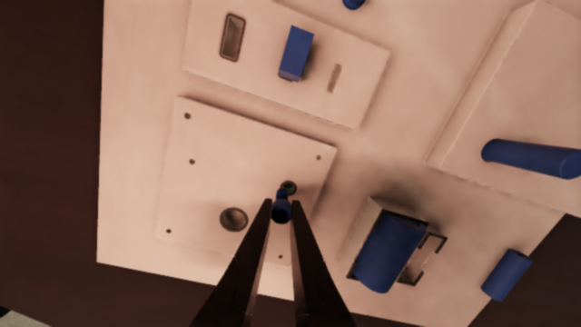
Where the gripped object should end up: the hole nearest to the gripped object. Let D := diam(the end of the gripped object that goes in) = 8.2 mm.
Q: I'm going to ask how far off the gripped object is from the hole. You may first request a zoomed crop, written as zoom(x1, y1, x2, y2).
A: zoom(230, 160, 330, 260)
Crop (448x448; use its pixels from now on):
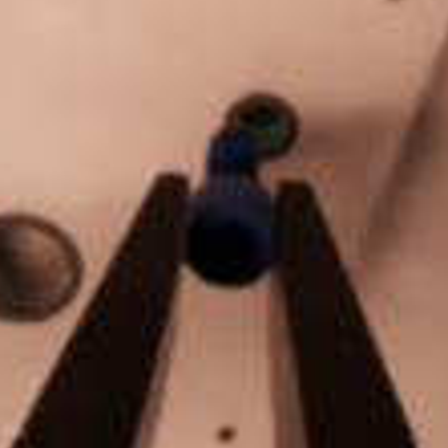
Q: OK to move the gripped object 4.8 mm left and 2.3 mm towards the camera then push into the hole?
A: No. That move goes the wrong way. Shift the gripped object 4.8 mm right and 2.3 mm towards the camera. Then guide it straight in.
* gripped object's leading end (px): (232, 149)
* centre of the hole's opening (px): (260, 128)
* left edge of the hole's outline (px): (233, 129)
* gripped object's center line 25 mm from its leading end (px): (231, 235)
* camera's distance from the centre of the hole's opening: 12.9 cm
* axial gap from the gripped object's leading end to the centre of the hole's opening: 2.7 mm
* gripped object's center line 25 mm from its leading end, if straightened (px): (231, 236)
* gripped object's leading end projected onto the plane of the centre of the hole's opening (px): (232, 142)
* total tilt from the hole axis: 0.1°
